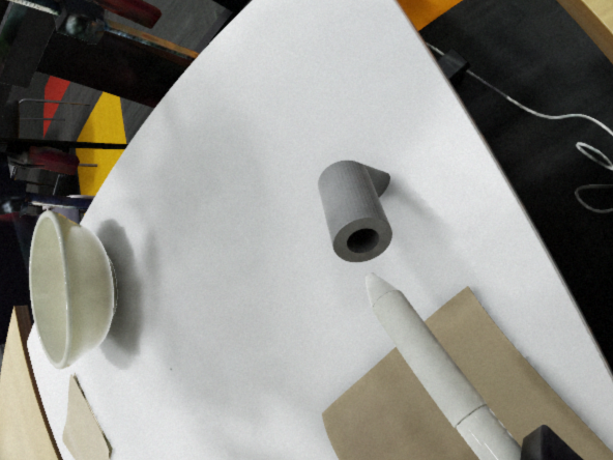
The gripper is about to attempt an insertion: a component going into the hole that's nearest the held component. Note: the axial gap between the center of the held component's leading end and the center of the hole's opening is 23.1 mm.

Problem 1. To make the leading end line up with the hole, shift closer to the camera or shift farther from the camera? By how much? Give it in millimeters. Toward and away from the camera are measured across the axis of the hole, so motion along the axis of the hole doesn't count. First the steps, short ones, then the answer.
Leading end at [369, 276], hole at [363, 241]
Gap along the axis ≈ 23.1 mm
Pushed straight in, it lands at [353, 226]
Its miss has a component of 17.2 px closer to the camera
Scale that way ≈ 2.02 px/mm
Offset = 17.2 / 2.02 = 8.5 mm
Answer: farther, 8.5 mm

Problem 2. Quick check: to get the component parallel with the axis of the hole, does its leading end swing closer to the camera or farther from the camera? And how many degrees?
farther, 6 degrees

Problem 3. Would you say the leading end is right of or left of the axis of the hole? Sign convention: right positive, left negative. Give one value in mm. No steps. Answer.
-1.7

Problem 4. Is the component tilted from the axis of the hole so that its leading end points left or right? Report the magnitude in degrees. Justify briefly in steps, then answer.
Leading end at [369, 276]
50 mm back along its center line: [466, 410]
If it were straight, that would be at [426, 426]
The difference has a component of 44.4 px right
At about 3.99 px/mm, that's 44.4 / 3.99 = 11.1 mm
Its back end leans asin(11.1 / 50) = 13° that way, so its leading end points left
Answer: left, 13 degrees
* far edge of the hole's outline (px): [366, 251]
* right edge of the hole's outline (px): [379, 235]
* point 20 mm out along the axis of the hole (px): [377, 282]
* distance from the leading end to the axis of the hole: 8.7 mm
